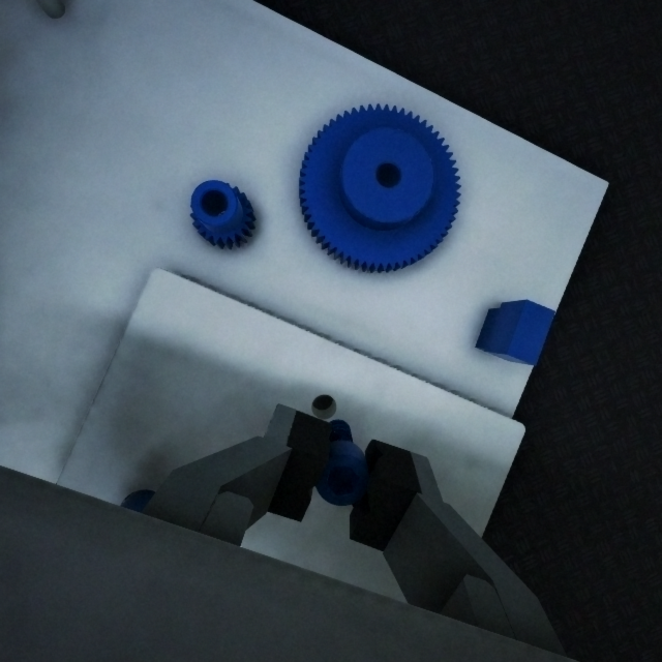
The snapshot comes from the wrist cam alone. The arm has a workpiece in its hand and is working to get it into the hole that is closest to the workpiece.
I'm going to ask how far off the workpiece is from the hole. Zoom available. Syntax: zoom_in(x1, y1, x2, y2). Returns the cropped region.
zoom_in(300, 380, 430, 510)
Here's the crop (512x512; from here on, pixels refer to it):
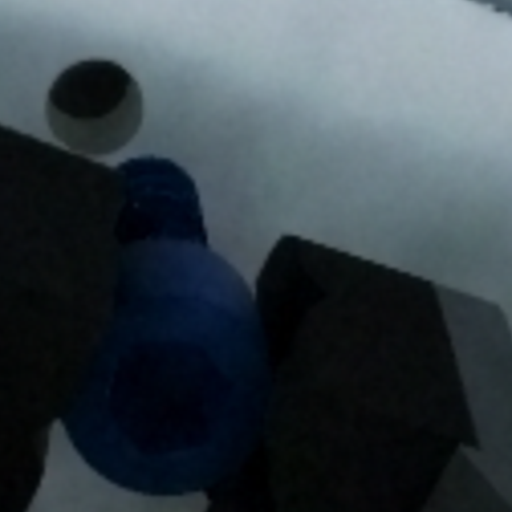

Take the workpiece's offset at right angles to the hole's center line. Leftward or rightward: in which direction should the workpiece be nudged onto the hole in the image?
Leftward

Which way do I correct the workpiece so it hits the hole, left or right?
left

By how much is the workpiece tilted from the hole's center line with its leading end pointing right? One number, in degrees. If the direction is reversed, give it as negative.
4

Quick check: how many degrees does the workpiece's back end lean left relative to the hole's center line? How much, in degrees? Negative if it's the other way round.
4

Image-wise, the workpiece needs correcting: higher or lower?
Higher

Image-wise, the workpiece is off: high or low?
Low

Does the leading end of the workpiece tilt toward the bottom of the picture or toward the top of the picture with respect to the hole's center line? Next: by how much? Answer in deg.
6 degrees up

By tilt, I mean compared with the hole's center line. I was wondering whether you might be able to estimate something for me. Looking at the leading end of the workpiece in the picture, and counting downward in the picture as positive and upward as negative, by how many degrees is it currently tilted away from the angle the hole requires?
-6°
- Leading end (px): (147, 203)
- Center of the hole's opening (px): (95, 107)
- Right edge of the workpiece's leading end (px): (199, 202)
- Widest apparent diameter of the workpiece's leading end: 104 px
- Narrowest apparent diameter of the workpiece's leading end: 98 px
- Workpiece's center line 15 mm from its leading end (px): (156, 293)
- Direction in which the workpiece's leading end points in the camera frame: [-0.02, -0.11, 0.99]
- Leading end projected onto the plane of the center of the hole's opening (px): (125, 139)
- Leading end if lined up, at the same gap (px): (111, 165)
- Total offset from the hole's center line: 0.4 cm
